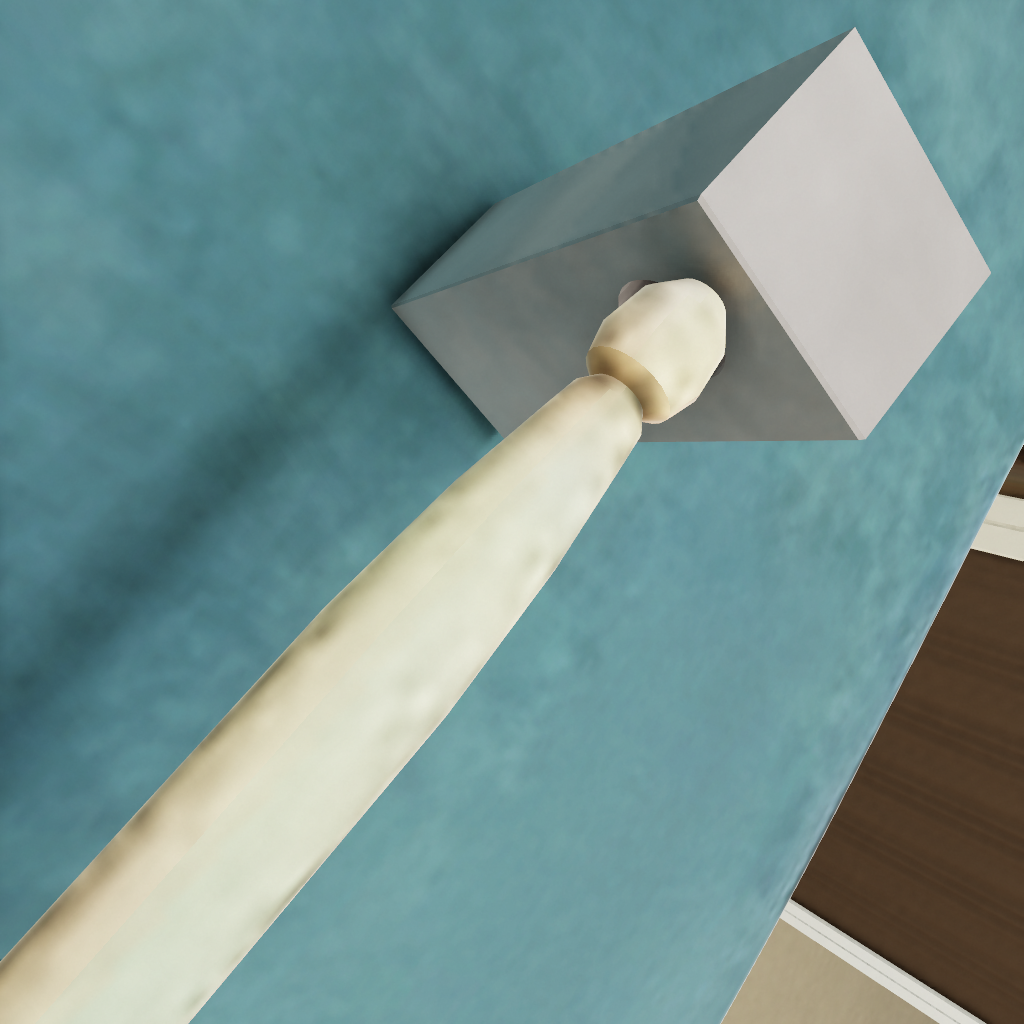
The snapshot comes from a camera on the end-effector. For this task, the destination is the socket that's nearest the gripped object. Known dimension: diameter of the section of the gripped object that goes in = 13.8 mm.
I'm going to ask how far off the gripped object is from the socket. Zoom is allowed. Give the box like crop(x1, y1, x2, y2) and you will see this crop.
crop(424, 0, 1024, 600)
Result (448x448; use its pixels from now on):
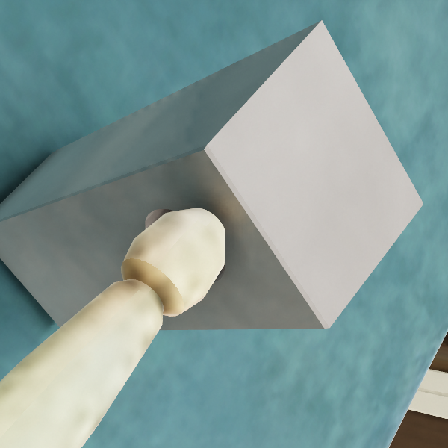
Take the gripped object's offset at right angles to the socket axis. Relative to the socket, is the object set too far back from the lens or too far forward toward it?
Too far forward toward the lens, 13.9 mm.
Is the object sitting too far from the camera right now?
No
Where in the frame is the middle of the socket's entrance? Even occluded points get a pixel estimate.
(183, 247)
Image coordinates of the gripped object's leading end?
(212, 218)
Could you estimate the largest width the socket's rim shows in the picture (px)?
97
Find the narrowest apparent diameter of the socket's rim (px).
51
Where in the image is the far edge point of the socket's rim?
(168, 265)
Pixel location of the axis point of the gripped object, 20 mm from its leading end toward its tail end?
(135, 306)
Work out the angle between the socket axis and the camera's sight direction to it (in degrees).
59
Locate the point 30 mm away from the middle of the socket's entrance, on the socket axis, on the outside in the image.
(76, 369)
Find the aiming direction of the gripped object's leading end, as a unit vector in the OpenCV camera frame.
[0.63, -0.72, 0.30]
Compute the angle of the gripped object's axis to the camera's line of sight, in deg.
56
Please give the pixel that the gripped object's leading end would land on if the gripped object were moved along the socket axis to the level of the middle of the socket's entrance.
(216, 214)
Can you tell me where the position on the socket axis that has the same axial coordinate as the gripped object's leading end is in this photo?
(180, 251)
